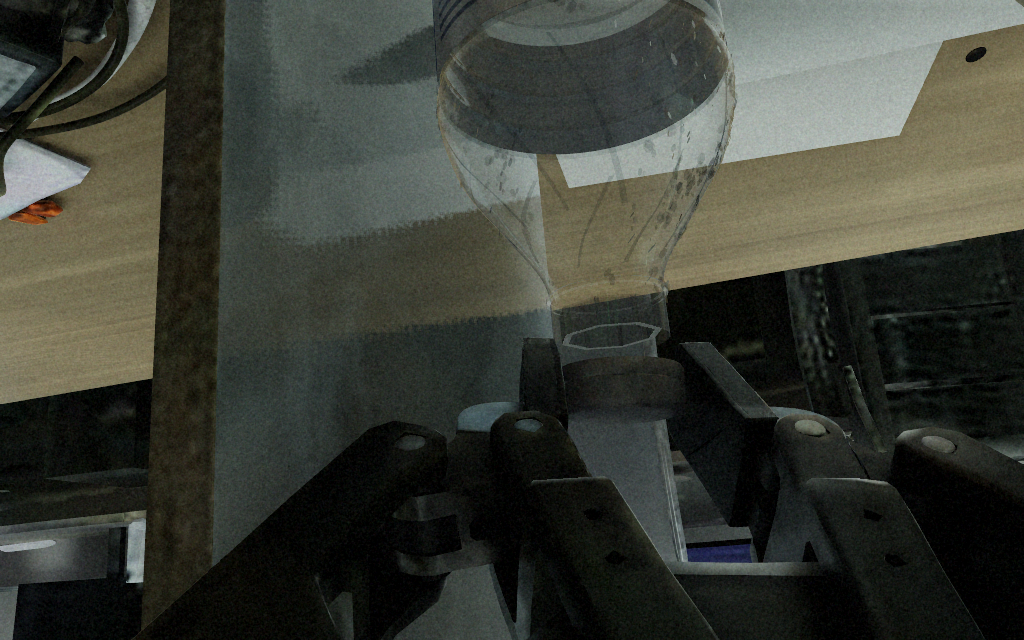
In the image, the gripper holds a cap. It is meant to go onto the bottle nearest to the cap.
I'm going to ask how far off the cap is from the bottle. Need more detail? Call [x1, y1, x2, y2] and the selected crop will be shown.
[530, 260, 710, 440]
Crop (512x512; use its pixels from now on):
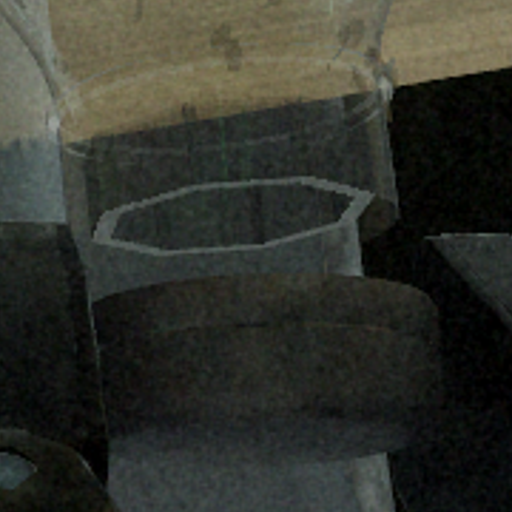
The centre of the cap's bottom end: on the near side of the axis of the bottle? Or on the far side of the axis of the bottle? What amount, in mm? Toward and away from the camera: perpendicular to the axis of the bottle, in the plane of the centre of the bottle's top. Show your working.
Leading end at (253, 313), bottle at (231, 218)
Gap along the axis ≈ 6.7 mm
Pushed straight on, it lands at (242, 225)
Its miss has a component of 7.9 px to the far side
Scale that way ≈ 3.38 px/mm
Offset = 7.9 / 3.38 = 2.3 mm
=> far side, 2.3 mm
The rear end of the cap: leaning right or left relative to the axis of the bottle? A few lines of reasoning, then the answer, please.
Leading end at (253, 313)
10 mm back along its center line: (260, 449)
If it were straight, that would be at (269, 448)
The difference has a component of 9.3 px left
At about 14.02 px/mm, that's 9.3 / 14.02 = 0.7 mm
Its rear end leans asin(0.7 / 10) = 4° that way, so its leading end points right
=> left
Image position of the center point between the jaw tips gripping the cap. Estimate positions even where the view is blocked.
(234, 341)
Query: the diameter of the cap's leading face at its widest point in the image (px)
365 px
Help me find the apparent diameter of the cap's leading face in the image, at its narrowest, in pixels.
77 px
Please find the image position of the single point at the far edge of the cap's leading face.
(256, 348)
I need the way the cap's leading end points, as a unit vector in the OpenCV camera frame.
[-0.02, -0.96, 0.27]
